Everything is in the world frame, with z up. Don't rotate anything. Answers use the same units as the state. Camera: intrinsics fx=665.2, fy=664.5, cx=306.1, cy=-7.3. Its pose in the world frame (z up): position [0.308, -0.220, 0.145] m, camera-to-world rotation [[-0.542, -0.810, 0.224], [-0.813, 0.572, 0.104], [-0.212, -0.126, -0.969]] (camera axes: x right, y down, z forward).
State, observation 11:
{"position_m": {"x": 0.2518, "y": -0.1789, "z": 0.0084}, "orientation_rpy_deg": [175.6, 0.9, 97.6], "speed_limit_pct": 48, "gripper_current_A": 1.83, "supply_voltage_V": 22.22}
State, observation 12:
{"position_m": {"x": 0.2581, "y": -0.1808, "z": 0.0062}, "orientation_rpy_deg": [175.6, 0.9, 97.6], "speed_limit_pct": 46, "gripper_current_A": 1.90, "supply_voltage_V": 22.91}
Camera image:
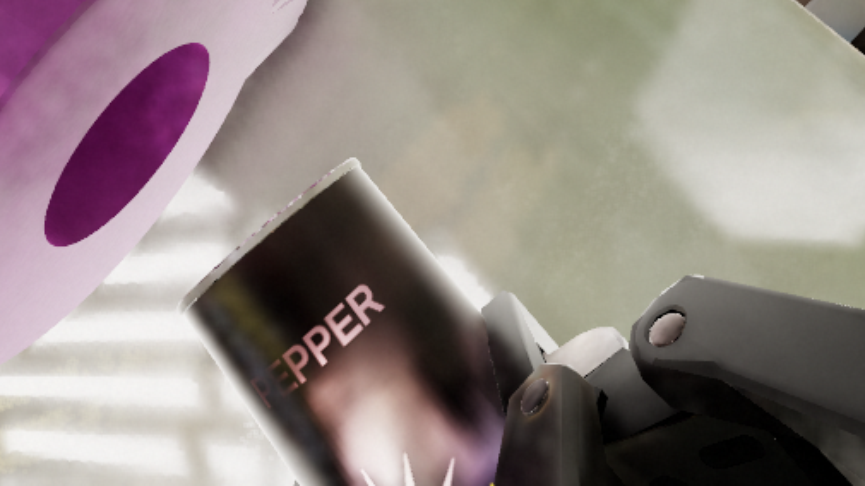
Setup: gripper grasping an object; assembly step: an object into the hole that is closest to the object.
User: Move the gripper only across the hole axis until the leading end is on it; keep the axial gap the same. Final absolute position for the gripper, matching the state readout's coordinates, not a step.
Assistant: {"x": 0.2593, "y": -0.1834, "z": 0.0172}
